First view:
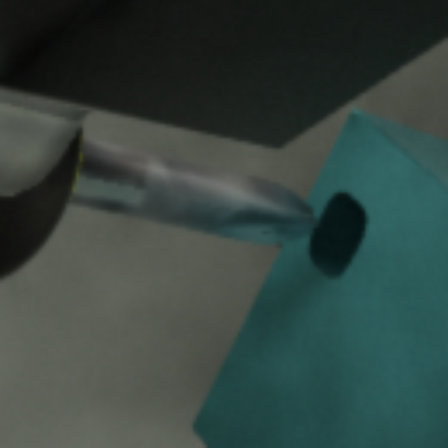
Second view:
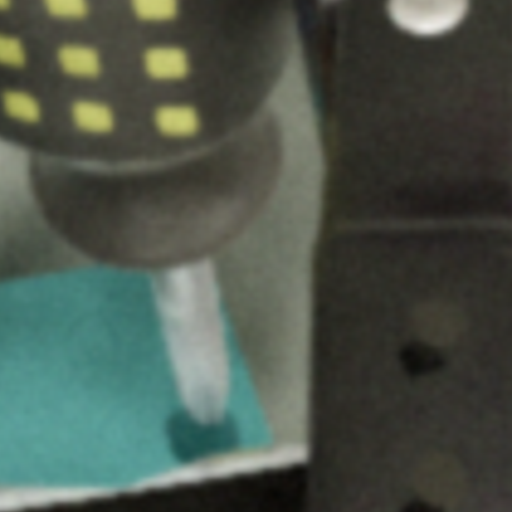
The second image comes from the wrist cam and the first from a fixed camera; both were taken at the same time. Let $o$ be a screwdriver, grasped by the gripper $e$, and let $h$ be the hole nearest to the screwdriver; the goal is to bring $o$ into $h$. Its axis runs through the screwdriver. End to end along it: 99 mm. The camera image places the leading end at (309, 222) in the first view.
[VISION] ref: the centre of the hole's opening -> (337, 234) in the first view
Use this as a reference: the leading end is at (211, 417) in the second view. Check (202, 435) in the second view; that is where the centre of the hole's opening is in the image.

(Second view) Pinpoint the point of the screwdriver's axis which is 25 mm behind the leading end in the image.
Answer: (179, 273)
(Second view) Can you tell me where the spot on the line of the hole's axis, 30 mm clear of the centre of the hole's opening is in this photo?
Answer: (225, 252)
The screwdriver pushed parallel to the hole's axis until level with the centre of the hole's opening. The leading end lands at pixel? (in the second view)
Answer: (209, 434)
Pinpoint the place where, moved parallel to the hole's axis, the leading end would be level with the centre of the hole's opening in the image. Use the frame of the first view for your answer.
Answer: (334, 230)
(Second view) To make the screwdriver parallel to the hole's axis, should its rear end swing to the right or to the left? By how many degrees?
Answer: 11° right
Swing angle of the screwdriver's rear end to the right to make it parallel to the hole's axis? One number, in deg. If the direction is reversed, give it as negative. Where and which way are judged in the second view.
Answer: 11
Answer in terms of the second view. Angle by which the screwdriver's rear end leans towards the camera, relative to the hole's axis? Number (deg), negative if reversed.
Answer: 3
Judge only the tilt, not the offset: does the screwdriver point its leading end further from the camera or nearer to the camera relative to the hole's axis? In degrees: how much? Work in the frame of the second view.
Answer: 3° further
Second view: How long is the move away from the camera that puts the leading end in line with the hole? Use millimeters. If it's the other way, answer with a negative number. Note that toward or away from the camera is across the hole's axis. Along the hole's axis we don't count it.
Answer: -0.2
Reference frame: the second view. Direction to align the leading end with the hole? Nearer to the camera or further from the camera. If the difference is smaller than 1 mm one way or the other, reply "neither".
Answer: neither
